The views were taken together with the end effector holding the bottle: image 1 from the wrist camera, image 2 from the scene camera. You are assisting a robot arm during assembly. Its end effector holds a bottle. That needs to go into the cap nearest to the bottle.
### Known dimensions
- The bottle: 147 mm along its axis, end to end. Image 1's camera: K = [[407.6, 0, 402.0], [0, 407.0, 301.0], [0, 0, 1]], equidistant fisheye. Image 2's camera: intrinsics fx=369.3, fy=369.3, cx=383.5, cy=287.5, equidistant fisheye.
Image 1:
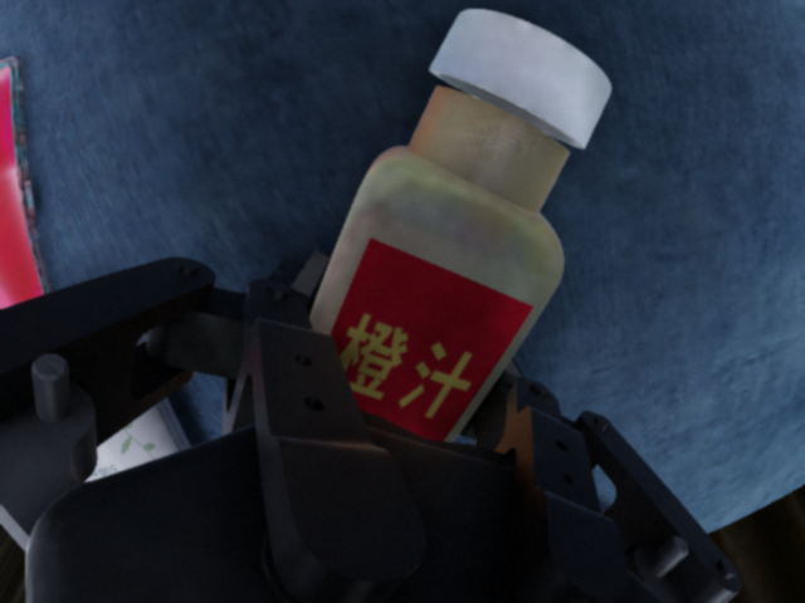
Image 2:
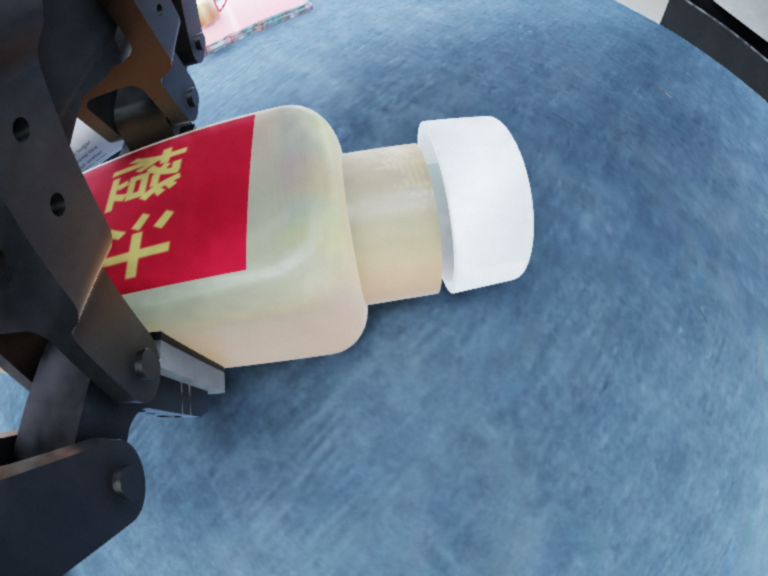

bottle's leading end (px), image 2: (424, 218)
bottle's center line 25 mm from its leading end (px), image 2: (317, 236)
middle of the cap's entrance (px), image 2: (435, 207)
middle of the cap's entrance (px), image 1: (507, 107)
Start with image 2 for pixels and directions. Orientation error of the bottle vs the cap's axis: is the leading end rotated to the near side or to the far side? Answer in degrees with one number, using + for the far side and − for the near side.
2
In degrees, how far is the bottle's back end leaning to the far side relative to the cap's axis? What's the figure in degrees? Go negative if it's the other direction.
-2
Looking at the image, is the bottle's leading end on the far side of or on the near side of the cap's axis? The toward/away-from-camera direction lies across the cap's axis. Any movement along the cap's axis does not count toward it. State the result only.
far side
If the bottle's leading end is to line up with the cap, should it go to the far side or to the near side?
near side
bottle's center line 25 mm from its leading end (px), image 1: (458, 210)
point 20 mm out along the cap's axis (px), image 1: (469, 182)
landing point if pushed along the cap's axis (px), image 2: (435, 216)
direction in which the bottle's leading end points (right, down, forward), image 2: [0.99, -0.16, 0.01]
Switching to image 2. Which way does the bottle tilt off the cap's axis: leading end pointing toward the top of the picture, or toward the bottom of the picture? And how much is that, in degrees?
1° down
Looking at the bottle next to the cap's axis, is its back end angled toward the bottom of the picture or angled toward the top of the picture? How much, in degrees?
1° up
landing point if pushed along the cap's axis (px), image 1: (508, 109)
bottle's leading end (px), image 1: (503, 118)
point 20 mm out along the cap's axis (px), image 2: (348, 223)
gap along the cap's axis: 2.7 mm
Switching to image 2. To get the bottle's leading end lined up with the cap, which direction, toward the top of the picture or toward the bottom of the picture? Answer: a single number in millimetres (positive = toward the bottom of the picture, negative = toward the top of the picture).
-2.1
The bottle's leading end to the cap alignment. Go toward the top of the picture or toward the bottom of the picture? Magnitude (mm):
2.1 mm up
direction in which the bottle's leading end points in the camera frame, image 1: [0.40, -0.82, -0.41]
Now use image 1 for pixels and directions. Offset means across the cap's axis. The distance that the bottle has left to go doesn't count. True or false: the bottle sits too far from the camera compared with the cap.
True
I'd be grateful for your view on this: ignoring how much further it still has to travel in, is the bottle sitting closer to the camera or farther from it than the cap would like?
farther
